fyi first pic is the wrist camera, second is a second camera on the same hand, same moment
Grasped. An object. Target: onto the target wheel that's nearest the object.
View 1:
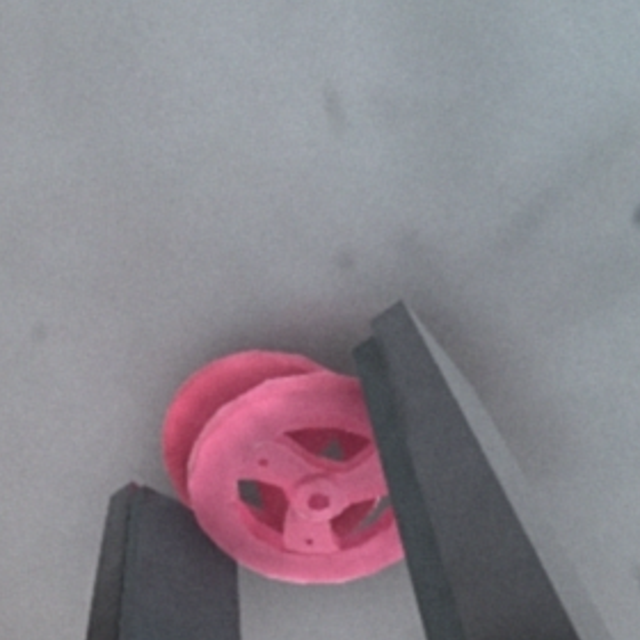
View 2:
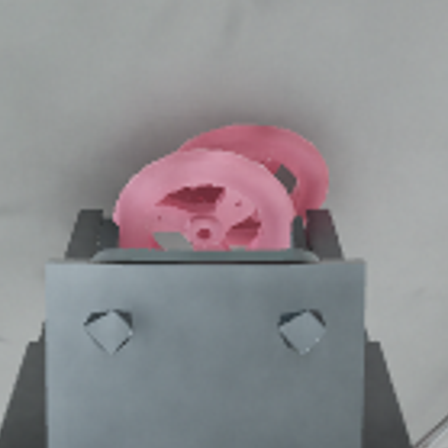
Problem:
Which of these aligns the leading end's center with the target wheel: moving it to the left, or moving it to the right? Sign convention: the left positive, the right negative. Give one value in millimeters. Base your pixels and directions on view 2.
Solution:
-7.3
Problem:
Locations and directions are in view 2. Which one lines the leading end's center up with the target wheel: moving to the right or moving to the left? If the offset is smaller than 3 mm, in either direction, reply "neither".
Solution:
Right
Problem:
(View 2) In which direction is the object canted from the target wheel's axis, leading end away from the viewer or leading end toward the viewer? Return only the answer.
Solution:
Away
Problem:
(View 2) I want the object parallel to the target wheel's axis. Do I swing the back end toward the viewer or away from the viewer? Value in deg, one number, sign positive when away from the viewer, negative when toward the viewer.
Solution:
11
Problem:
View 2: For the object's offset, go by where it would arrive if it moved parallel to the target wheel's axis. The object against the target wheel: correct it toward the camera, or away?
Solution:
away
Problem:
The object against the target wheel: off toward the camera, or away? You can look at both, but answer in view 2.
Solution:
toward the camera
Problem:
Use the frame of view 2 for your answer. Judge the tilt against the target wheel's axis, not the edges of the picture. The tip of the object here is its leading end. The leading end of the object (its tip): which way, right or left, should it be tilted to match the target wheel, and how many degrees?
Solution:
Left, 3°
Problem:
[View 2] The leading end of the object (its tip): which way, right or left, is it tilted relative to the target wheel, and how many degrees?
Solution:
Right, 3°
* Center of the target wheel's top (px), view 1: (268, 469)
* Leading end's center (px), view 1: (317, 475)
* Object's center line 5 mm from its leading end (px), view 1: (318, 502)
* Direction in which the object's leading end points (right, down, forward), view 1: [-0.08, -0.47, 0.88]
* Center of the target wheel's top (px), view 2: (244, 198)
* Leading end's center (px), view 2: (204, 215)
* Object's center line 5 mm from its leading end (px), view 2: (204, 234)
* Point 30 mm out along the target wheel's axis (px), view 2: (262, 339)
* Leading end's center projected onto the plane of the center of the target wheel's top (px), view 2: (202, 193)
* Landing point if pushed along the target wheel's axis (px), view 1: (323, 454)
